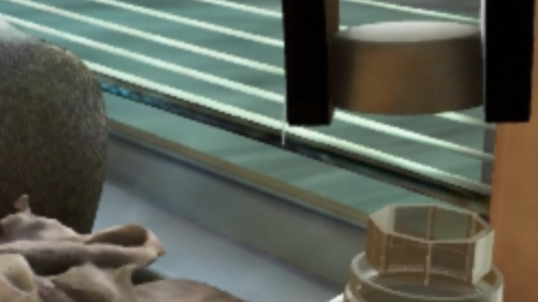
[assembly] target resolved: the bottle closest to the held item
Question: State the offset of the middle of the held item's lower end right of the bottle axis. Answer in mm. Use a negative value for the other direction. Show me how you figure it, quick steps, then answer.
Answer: Bottom at [409, 98], bottle at [431, 222]
Gap along the axis ≈ 23.4 mm
Pushed straight on, it lands at [398, 234]
Its miss has a component of 31.4 px left
Scale that way ≈ 5.95 px/mm
Offset = 31.4 / 5.95 = 5.3 mm
Answer: -5.3
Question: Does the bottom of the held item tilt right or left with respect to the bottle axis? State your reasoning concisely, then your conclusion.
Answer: Bottom at [409, 98]
10 mm back along its center line: [408, 37]
If it were straight, that would be at [414, 37]
The difference has a component of 5.9 px left
At about 6.31 px/mm, that's 5.9 / 6.31 = 0.9 mm
Its tail end leans asin(0.9 / 10) = 5° that way, so its bottom points right
Answer: Right
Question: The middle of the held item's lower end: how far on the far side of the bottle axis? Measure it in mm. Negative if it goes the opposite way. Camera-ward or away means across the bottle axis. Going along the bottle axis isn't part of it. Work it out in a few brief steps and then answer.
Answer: Bottom at [409, 98], bottle at [431, 222]
Gap along the axis ≈ 23.4 mm
Pushed straight on, it lands at [398, 234]
Its miss has a component of 14.9 px toward the camera
Scale that way ≈ 1.93 px/mm
Offset = 14.9 / 1.93 = 7.7 mm
Answer: -7.7
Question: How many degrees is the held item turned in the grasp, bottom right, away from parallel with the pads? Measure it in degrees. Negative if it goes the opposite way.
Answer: 0
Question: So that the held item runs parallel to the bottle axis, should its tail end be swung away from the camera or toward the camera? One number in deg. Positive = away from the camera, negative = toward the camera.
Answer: -2
